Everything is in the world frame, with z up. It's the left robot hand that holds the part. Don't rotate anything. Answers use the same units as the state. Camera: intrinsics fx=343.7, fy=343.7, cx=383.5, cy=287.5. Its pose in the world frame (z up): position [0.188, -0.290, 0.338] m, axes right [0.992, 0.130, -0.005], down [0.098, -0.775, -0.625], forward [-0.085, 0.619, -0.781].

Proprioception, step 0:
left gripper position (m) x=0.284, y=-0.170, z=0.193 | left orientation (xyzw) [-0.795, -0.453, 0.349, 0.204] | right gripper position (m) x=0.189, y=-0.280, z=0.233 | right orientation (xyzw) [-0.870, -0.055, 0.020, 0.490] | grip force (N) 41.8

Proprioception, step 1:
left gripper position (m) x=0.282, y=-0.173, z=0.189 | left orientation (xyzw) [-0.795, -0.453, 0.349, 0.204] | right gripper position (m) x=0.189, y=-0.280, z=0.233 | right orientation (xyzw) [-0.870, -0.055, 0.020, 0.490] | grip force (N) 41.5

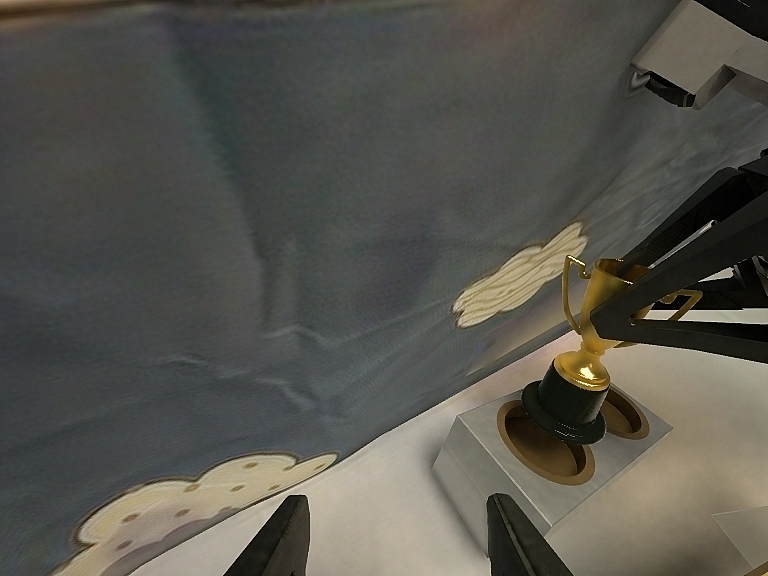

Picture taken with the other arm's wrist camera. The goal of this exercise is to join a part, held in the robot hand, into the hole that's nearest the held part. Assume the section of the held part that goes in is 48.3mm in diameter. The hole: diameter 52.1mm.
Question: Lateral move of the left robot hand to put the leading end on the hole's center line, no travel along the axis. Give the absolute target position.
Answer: x=0.283, y=-0.172, z=0.189
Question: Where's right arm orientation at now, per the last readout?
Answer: [-0.870, -0.055, 0.020, 0.490]
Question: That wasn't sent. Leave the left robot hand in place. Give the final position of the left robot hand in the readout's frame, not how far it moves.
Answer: x=0.282, y=-0.173, z=0.189
